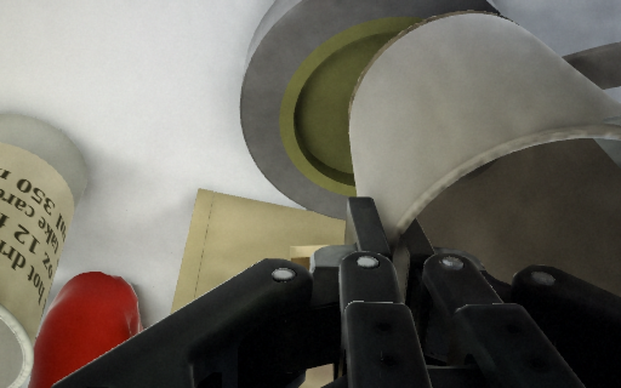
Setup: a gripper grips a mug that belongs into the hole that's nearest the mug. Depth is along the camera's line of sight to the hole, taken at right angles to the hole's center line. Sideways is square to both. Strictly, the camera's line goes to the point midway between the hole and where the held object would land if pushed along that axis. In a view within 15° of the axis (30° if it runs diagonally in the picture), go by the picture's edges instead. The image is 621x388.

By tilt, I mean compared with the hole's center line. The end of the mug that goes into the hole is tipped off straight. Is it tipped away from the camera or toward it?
away
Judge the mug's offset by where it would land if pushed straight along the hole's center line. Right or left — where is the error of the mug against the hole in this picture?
Right
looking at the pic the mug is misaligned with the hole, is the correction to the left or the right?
to the left
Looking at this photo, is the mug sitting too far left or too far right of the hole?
It's sitting too far right.
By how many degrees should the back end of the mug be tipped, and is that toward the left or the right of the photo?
3°, toward the left.
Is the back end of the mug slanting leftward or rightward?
It slants rightward.
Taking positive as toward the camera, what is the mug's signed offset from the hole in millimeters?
+11.5 mm
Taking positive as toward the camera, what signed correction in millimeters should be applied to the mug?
-11.5 mm
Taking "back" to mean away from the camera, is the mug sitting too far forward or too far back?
too far forward
